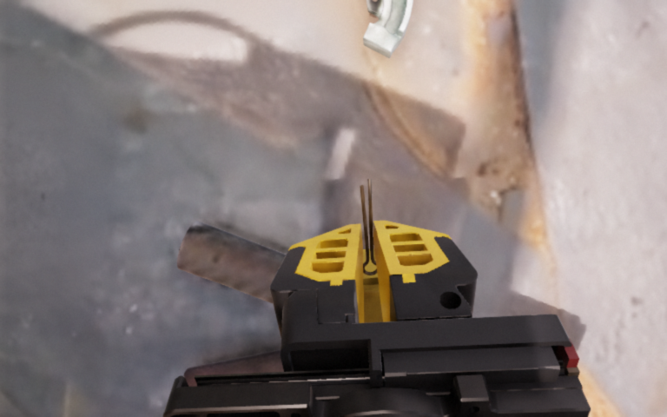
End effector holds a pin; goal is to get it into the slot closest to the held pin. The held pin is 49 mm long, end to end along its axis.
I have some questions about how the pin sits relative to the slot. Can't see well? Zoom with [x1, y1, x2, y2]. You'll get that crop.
[320, 200, 420, 300]
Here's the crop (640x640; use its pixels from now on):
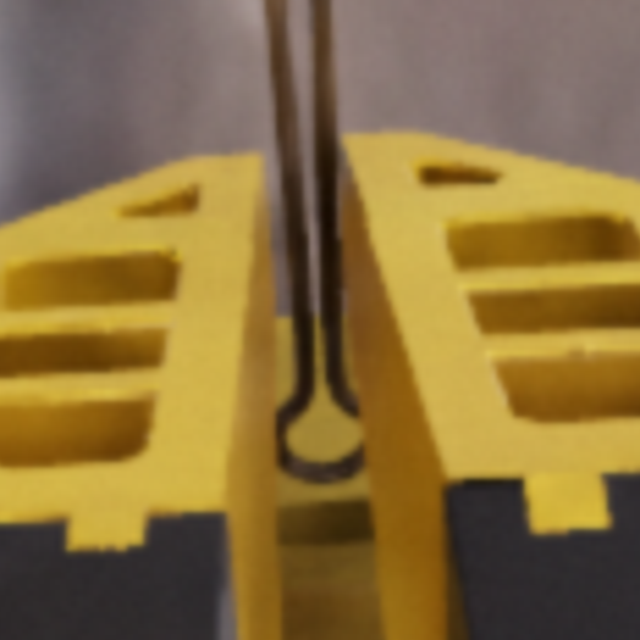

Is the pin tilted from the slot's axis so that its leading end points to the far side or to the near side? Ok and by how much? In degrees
Far side, 9°

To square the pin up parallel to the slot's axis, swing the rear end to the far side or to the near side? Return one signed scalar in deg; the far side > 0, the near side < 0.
9

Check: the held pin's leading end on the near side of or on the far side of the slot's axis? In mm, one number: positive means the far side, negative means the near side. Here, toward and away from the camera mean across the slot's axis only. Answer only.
0.4

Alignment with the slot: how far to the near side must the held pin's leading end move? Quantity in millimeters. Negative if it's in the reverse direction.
0.4

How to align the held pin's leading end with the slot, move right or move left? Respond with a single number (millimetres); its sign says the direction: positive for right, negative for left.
1.7

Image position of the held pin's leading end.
[326, 481]

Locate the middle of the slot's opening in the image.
[353, 520]

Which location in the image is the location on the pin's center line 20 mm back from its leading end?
[312, 251]

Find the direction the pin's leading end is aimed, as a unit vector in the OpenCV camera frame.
[0.09, 0.84, 0.54]

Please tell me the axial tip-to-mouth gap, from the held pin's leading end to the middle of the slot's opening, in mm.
3.0 mm

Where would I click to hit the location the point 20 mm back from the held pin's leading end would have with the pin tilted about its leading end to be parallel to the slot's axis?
[312, 227]

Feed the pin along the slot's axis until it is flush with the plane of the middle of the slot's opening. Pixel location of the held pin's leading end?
[328, 518]
